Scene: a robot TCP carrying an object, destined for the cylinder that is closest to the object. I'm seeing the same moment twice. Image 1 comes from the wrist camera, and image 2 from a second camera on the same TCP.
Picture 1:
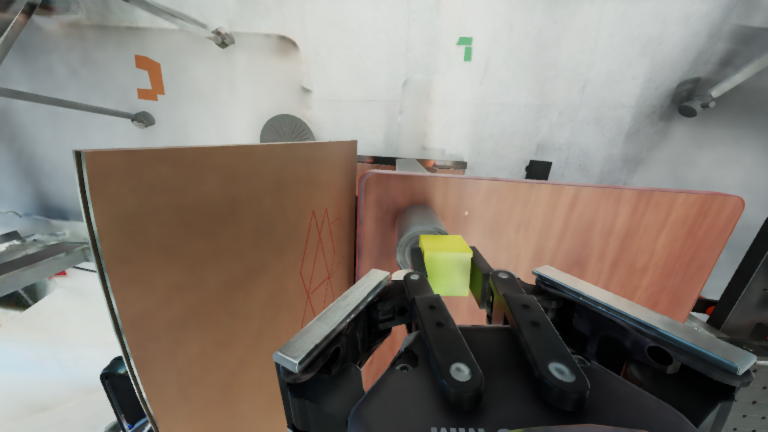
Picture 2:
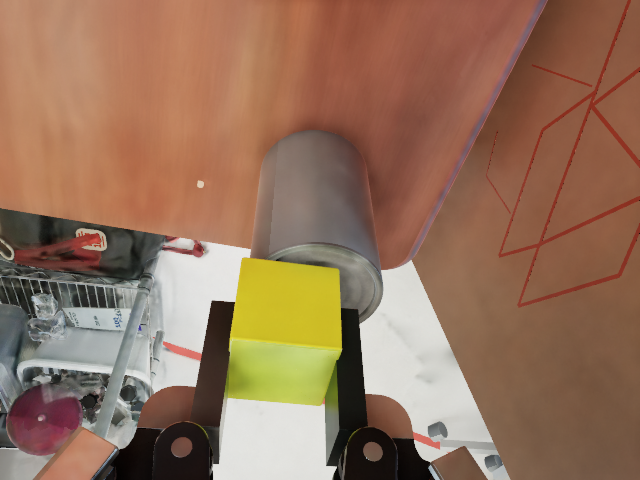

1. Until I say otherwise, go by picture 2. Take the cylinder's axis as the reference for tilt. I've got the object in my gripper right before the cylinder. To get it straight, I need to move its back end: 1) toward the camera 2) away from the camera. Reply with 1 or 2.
1
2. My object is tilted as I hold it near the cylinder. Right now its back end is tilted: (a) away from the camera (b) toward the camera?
a
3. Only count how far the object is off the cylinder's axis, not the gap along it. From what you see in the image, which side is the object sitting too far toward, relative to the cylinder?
The left
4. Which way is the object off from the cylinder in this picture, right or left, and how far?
Left, 9.4 mm
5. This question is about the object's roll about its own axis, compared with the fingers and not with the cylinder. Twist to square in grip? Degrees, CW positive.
-2°
